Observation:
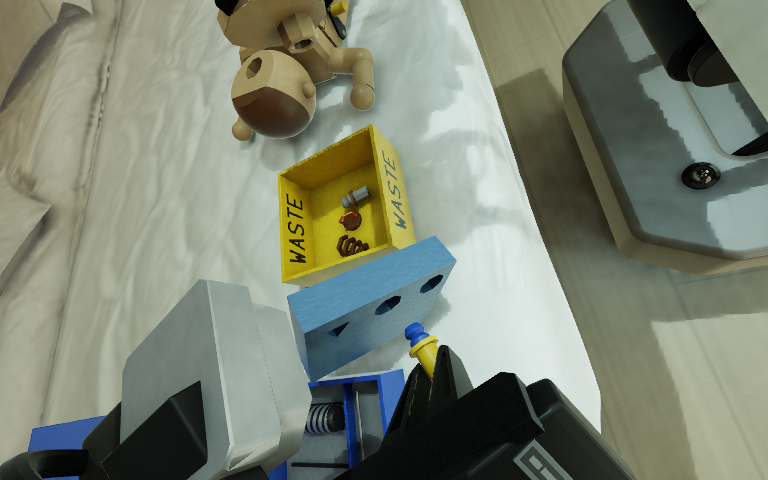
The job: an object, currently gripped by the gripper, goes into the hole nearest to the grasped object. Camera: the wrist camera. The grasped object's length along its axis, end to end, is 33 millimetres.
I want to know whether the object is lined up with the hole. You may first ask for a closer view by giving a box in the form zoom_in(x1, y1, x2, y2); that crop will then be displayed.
zoom_in(340, 250, 480, 390)
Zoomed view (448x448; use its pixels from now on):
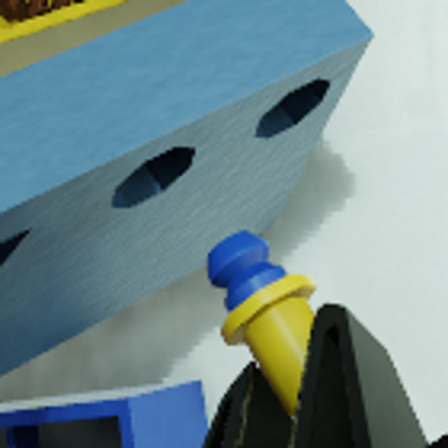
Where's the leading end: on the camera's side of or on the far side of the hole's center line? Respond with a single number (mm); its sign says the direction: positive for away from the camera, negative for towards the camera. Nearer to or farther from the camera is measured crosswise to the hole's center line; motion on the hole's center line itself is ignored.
-1.0
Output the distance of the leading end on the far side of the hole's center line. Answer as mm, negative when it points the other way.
-1.0
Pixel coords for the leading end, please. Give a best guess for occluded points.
[228, 246]
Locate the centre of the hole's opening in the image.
[153, 177]
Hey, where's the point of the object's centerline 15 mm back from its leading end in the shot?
[270, 312]
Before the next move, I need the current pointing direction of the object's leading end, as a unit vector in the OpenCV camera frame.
[-0.48, -0.68, 0.55]
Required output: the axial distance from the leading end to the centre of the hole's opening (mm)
20.8
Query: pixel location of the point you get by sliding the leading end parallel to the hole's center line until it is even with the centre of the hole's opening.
[172, 163]
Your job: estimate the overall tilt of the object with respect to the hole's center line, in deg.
4
